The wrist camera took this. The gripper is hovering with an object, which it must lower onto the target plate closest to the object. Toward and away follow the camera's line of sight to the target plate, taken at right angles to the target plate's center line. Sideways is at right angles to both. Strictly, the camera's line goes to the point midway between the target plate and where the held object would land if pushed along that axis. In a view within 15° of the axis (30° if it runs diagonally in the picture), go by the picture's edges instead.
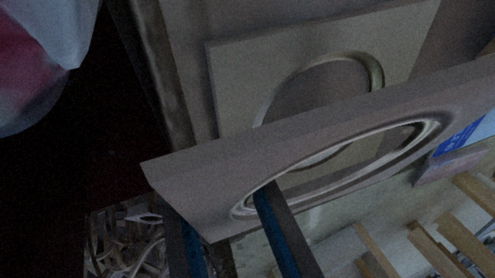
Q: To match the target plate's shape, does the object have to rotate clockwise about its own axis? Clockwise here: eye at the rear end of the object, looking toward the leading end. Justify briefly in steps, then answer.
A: Across its leading end, its midline runs from [190, 217] to [442, 129]
Matched to the target plate, that would run from [188, 215] to [437, 133]
So it's rolled about 4° anticlockwise
=> Yes
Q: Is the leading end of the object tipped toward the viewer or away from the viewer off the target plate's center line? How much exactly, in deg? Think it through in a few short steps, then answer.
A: Leading end at [326, 170]
10 mm back along its center line: [337, 190]
If it were straight, that would be at [339, 187]
The difference has a component of 2.7 px away from the viewer
At about 1.02 px/mm, that's 2.7 / 1.02 = 2.6 mm
Its rear end leans asin(2.6 / 10) = 15° that way, so its leading end points toward the viewer
=> Toward, 15 degrees
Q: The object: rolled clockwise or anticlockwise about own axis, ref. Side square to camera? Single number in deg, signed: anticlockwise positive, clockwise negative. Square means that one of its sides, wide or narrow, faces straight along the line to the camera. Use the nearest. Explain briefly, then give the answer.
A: Across its leading end, its midline runs from [190, 217] to [442, 129]
Square to the camera, that would run from [208, 223] to [471, 105]
So it's rolled about 23° clockwise
=> -23
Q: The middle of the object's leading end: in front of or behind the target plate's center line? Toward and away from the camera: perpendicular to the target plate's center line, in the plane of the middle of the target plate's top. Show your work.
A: Leading end at [326, 170], target plate at [319, 121]
Gap along the axis ≈ 44.7 mm
Pushed straight on, it lands at [281, 111]
Its miss has a component of 31.2 px toward the viewer
Scale that way ≈ 1.09 px/mm
Offset = 31.2 / 1.09 = 28.6 mm
=> In front
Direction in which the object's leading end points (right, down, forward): [-0.34, -0.85, 0.41]
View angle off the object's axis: 78 degrees
